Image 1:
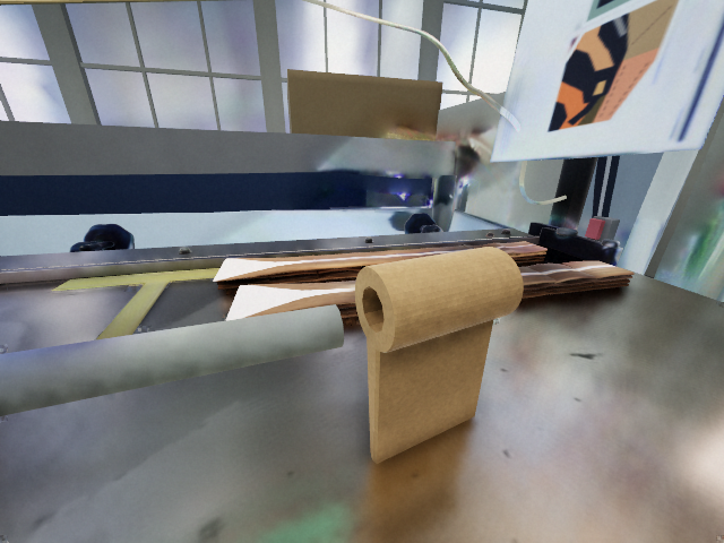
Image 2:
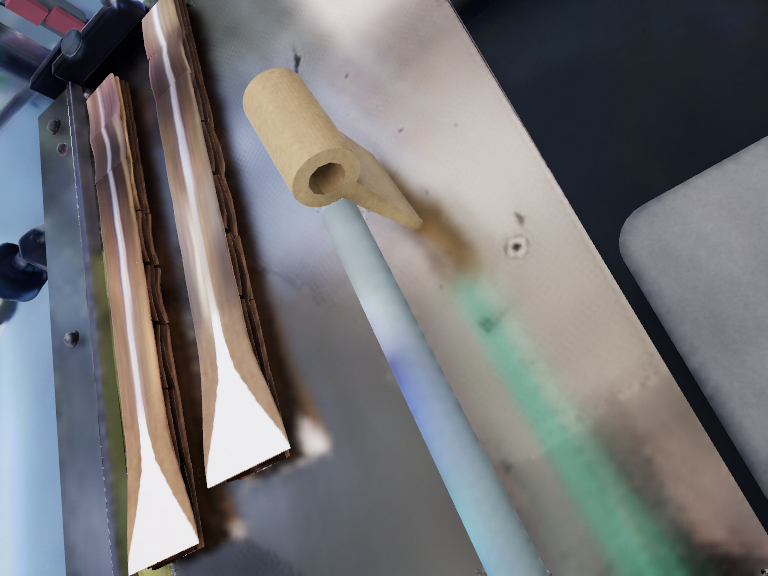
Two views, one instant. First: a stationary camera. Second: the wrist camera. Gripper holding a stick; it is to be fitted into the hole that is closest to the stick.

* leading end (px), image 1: (337, 326)
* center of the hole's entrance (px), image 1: (372, 309)
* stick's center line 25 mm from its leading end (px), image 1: (247, 341)
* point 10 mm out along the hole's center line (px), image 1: (340, 316)
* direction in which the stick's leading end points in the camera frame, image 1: [0.94, -0.10, 0.34]
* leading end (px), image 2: (339, 212)
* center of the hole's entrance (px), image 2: (327, 179)
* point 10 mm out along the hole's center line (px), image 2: (339, 198)
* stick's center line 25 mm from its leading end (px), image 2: (367, 269)
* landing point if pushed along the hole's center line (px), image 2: (328, 195)
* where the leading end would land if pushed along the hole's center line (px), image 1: (364, 319)
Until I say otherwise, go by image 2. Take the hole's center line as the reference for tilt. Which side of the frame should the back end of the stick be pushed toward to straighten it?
Right
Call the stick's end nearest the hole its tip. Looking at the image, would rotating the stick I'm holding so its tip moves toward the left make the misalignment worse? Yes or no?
No
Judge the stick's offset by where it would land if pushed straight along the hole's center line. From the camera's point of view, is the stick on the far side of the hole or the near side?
The far side
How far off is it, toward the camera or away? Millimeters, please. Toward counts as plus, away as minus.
-7.3 mm
